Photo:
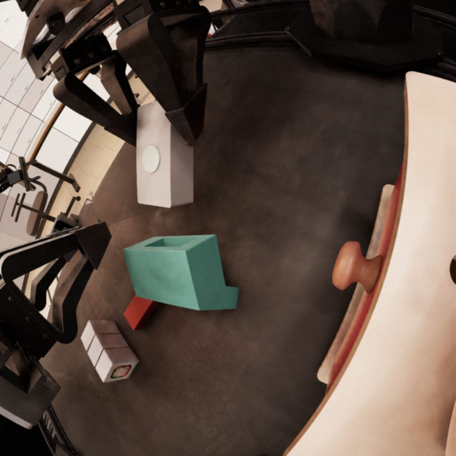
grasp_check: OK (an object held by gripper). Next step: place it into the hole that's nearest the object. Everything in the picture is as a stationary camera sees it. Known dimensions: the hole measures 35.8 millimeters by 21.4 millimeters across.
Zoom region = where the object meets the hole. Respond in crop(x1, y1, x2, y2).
crop(70, 60, 290, 280)
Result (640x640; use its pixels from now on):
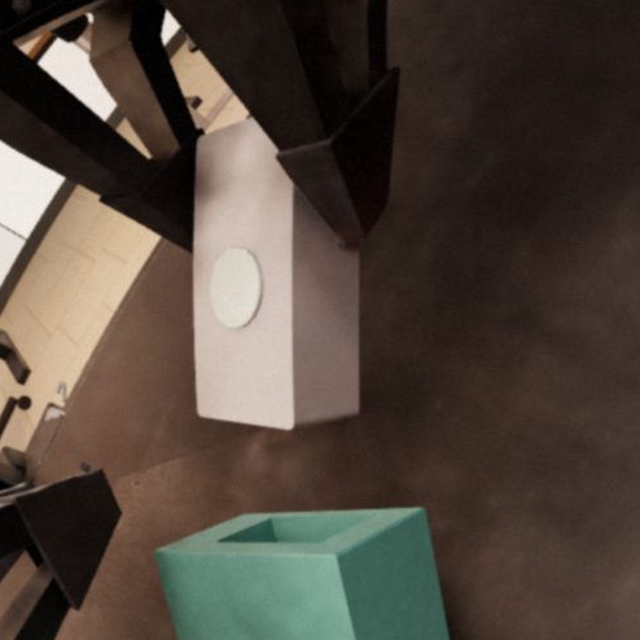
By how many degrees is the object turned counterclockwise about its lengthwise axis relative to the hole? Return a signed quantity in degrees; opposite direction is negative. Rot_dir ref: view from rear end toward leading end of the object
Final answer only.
-5.4
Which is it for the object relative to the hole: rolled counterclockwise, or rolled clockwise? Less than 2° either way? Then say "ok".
Clockwise
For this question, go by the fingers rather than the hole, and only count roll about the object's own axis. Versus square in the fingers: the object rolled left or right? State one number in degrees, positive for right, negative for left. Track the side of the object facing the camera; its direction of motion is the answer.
-6.5
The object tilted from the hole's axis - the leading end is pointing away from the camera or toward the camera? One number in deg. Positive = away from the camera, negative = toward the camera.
6.9
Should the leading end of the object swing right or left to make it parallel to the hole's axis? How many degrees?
Right, 8.8°
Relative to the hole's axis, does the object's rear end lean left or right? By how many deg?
Right, 8.8°
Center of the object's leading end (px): (275, 416)
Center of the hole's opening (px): (292, 528)
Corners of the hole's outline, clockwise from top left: (213, 542), (271, 517), (377, 514), (320, 542)
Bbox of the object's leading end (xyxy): [197, 405, 359, 431]
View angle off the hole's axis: 78.1°
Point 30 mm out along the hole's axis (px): (267, 406)
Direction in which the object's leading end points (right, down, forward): [-0.02, 0.96, 0.27]
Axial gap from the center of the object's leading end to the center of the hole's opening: 27.2 mm
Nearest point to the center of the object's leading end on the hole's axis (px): (269, 417)
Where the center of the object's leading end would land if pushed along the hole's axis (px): (298, 528)
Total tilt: 11.2°
